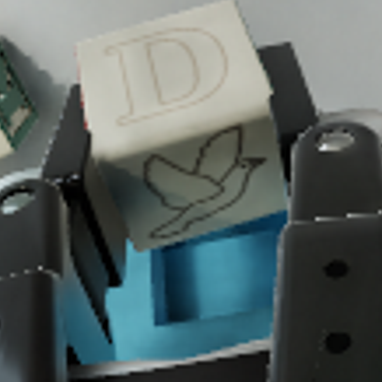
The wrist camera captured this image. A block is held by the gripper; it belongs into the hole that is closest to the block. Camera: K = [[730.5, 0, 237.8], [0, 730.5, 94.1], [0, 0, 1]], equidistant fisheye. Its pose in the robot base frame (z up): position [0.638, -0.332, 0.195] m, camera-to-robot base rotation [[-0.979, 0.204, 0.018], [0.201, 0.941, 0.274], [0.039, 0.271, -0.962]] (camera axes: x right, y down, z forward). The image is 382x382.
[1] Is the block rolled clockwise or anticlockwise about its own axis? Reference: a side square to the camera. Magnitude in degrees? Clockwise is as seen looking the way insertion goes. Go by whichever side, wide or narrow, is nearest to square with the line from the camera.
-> 1° clockwise
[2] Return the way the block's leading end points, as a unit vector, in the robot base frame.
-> [0.01, 0.86, -0.50]
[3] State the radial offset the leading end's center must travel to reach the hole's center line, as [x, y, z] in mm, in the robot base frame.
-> [0.0, 1.3, 3.0]
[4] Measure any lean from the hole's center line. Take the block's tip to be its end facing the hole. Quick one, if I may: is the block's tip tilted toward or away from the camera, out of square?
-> Away
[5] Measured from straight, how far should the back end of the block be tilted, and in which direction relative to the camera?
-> 6°, away from the camera
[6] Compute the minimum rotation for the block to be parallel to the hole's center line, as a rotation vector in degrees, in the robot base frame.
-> [6, 0, 1]
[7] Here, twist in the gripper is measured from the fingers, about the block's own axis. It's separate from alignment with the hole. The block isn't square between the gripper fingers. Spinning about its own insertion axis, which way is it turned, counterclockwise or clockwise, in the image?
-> counterclockwise
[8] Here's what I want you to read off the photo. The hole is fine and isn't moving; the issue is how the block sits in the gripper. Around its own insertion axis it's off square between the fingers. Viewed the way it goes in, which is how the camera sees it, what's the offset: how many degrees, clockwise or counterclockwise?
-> 8 degrees counterclockwise
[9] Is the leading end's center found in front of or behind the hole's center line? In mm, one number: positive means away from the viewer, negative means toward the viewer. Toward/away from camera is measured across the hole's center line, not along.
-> 3.3
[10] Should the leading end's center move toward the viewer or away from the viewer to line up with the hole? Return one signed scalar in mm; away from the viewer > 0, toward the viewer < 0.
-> -3.3
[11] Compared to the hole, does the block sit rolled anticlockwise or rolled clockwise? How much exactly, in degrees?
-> 7° anticlockwise
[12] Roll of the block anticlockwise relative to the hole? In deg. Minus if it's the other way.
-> 7
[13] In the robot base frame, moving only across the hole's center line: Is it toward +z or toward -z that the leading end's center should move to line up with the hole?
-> +z
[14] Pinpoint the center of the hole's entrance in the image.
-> [221, 255]
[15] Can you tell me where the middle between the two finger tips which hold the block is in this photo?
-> [192, 109]
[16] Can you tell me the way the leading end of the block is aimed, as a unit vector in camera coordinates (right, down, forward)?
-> [0.14, 0.68, 0.72]
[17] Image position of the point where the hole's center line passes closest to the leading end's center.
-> [200, 186]
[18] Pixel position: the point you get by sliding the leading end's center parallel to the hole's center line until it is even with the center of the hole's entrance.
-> [220, 243]
